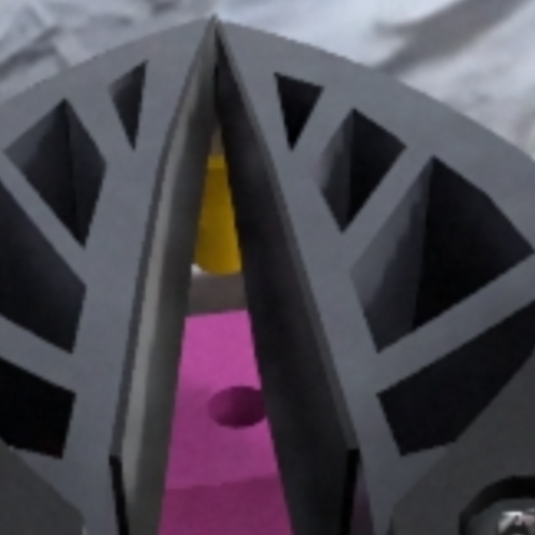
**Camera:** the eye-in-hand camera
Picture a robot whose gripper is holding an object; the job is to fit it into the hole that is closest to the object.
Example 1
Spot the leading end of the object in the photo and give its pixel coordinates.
(222, 255)
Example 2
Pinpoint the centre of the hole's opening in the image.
(239, 406)
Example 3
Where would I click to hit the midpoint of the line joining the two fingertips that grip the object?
(214, 104)
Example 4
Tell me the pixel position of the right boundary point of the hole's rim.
(271, 403)
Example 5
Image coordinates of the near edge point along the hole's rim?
(240, 428)
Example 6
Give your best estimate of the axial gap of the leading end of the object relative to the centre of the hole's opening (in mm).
31.4 mm
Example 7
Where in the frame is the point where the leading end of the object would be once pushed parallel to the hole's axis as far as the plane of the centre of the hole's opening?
(236, 429)
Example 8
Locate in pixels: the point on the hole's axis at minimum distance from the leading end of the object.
(225, 233)
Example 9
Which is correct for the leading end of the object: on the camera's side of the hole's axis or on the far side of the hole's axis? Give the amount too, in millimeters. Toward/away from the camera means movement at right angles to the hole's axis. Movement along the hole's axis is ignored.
Camera's side, 4.7 mm
